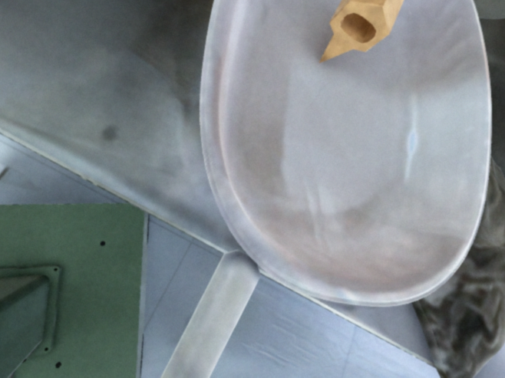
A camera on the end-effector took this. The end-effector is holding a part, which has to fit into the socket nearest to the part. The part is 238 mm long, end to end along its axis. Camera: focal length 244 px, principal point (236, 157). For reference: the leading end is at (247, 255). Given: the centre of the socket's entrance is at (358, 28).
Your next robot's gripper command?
Shift the part 7.8 mm closer to the camera. Then guide it straight in.
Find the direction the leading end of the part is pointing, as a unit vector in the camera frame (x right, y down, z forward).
[0.49, -0.82, 0.28]
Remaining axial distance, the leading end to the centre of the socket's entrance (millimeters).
171.6 mm
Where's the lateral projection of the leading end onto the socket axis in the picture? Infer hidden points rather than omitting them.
(247, 255)
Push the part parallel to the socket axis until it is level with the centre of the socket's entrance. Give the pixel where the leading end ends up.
(353, 37)
